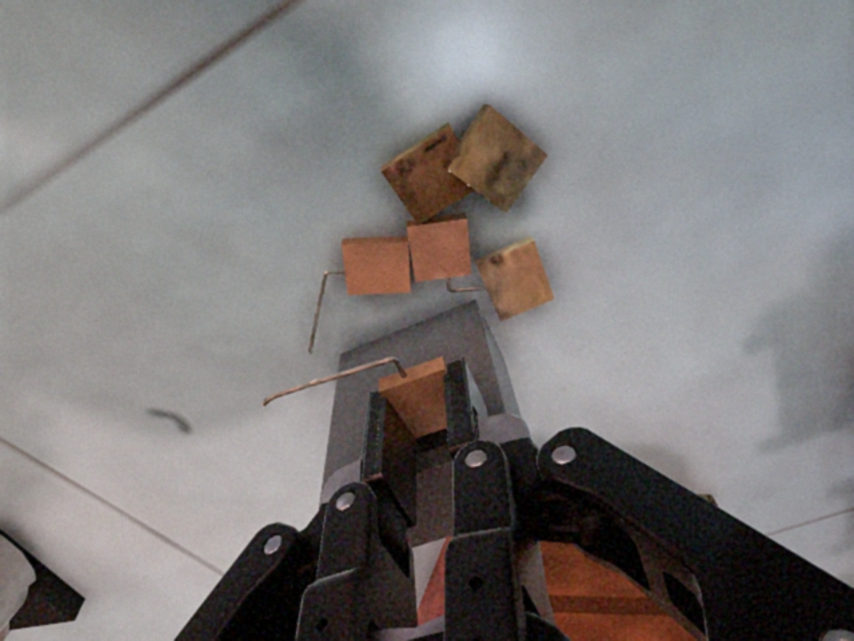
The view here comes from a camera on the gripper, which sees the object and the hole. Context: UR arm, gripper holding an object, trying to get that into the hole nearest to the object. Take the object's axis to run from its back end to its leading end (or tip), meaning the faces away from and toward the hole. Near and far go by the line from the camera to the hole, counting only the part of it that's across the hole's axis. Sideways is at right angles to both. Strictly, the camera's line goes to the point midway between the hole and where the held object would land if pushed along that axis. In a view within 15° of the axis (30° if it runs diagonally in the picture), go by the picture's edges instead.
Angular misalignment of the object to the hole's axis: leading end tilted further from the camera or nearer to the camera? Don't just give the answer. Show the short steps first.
If it were straight, the object would be seen about 46° from end-on
It's seen about 43° from end-on
Its back end leans 46 - 43 = 3° nearer to the camera, so its leading end points further from the camera
Final answer: Further
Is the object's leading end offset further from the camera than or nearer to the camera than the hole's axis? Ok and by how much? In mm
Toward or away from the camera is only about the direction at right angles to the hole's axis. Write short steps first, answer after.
Leading end at [441, 422], hole at [446, 433]
Gap along the axis ≈ 3.4 mm
Pushed straight in, it lands at [445, 429]
Its miss has a component of 3.9 px further from the camera
Scale that way ≈ 2.21 px/mm
Offset = 3.9 / 2.21 = 1.8 mm
Final answer: Further, 1.8 mm
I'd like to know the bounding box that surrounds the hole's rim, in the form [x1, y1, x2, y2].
[412, 410, 483, 455]
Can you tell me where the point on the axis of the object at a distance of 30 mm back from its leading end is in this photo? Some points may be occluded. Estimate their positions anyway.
[403, 362]
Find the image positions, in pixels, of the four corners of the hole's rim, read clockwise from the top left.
[412, 434], [479, 410], [483, 431], [413, 455]
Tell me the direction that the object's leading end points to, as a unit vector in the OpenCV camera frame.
[0.38, 0.71, 0.59]
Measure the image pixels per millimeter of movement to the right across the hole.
3.1
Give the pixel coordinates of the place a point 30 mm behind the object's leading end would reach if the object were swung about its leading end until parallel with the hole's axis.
[400, 359]
